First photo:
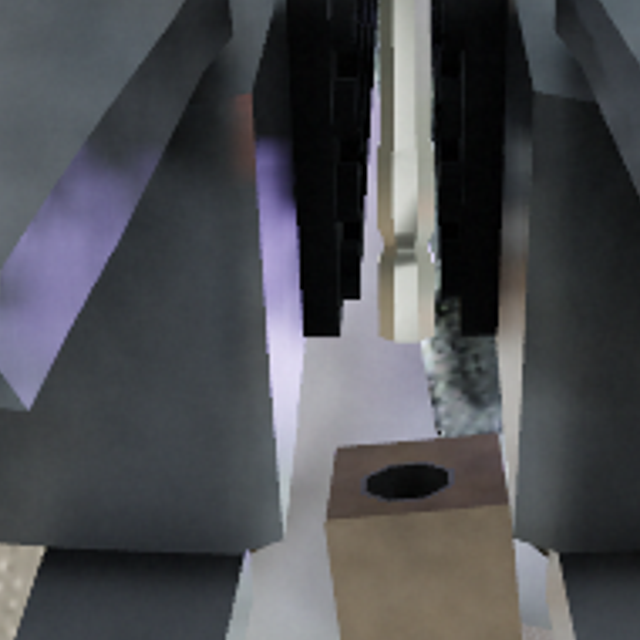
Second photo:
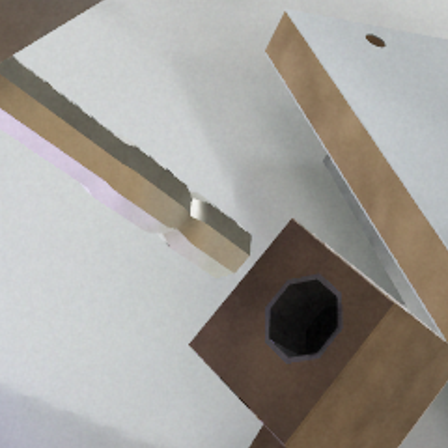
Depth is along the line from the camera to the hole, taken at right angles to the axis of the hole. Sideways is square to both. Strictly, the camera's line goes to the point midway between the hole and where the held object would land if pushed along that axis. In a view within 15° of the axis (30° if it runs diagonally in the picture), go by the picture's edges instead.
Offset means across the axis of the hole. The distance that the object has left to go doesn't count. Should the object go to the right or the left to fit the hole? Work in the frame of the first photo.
It should go to the left.
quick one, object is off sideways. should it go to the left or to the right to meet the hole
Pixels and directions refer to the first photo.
to the left
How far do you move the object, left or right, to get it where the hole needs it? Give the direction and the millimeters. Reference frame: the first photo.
1.7 mm left
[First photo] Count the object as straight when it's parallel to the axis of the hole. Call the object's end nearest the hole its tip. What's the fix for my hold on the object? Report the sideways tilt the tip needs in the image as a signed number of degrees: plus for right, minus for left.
5°
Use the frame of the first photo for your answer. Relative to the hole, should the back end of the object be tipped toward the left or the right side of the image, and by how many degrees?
Toward the left side, 5 degrees
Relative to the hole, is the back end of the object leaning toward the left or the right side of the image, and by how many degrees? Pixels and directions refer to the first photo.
Toward the right side, 5 degrees
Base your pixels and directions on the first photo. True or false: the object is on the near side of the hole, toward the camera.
True
